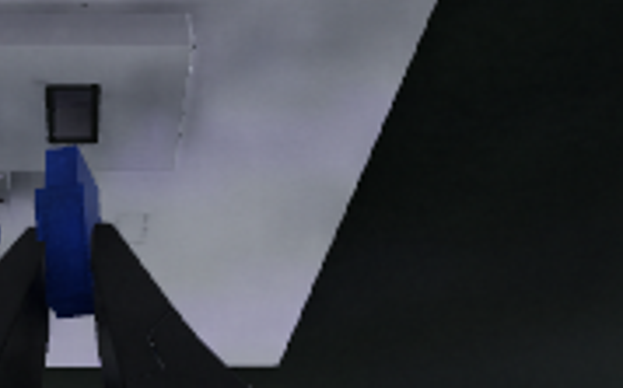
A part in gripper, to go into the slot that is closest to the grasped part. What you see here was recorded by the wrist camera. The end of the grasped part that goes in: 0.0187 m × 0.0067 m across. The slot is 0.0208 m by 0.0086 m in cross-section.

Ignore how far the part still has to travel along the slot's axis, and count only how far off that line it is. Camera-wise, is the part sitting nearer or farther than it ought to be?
nearer
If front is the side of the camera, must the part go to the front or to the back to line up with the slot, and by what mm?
To the back, 2.9 mm.
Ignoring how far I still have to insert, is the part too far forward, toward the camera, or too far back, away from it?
It's too far forward.
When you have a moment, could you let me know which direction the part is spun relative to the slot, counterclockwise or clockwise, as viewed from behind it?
Counterclockwise
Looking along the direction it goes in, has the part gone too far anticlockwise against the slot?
Yes
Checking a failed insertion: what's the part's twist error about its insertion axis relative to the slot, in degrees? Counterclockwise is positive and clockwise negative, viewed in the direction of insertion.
14.5°
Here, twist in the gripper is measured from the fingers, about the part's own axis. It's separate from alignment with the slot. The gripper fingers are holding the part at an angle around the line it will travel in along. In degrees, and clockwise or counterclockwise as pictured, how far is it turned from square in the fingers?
11.2 degrees, counterclockwise
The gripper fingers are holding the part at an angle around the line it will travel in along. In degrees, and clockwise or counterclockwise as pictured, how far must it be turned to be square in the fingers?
11.2 degrees, clockwise
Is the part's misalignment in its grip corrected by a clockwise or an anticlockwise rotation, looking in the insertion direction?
Clockwise
